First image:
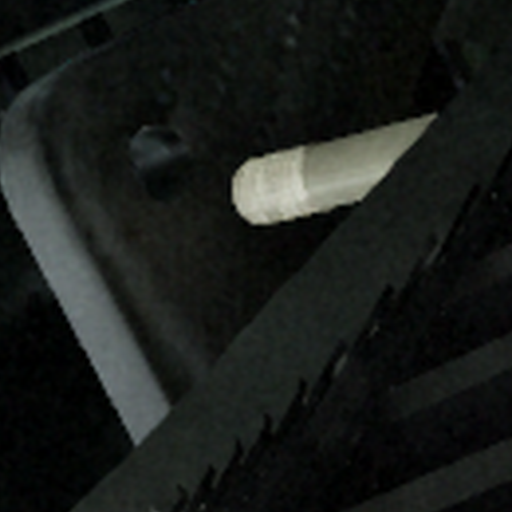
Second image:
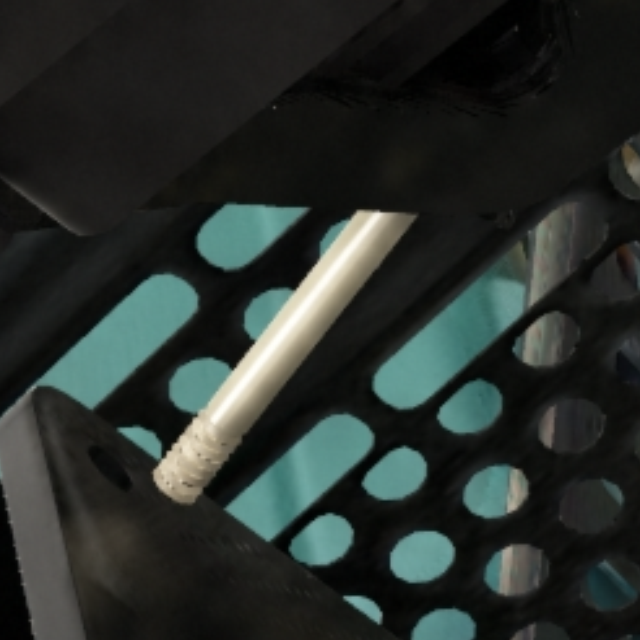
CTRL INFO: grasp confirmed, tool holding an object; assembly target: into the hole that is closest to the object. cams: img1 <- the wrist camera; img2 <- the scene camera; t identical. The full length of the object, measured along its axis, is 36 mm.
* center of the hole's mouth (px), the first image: (161,163)
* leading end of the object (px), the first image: (255,192)
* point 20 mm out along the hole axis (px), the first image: (423,26)
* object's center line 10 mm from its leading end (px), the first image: (363,166)
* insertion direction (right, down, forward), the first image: [-0.71, 0.40, 0.58]
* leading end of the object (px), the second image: (170,490)
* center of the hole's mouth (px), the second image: (109,468)
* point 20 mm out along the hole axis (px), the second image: (320,274)
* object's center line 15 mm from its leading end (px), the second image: (294,332)
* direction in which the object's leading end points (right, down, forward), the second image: [-0.52, 0.71, 0.48]
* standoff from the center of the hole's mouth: 3 mm
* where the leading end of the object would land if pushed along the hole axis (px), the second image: (141,516)
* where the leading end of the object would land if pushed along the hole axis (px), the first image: (222,208)
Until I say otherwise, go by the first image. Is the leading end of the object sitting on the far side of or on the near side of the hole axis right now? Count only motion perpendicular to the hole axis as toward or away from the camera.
far side
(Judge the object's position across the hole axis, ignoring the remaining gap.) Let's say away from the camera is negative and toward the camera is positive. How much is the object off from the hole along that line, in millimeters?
-2 mm
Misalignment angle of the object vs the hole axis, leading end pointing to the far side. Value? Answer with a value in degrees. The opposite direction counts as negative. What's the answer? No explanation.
13
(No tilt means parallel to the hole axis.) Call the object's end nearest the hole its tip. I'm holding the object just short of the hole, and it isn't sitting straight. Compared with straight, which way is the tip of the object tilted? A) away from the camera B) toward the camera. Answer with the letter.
A
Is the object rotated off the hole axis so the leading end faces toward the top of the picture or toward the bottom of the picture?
up
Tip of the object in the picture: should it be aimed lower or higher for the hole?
lower
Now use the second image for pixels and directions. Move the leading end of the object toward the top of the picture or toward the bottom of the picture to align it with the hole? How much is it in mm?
4 mm up
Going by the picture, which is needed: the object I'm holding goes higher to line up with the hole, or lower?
higher
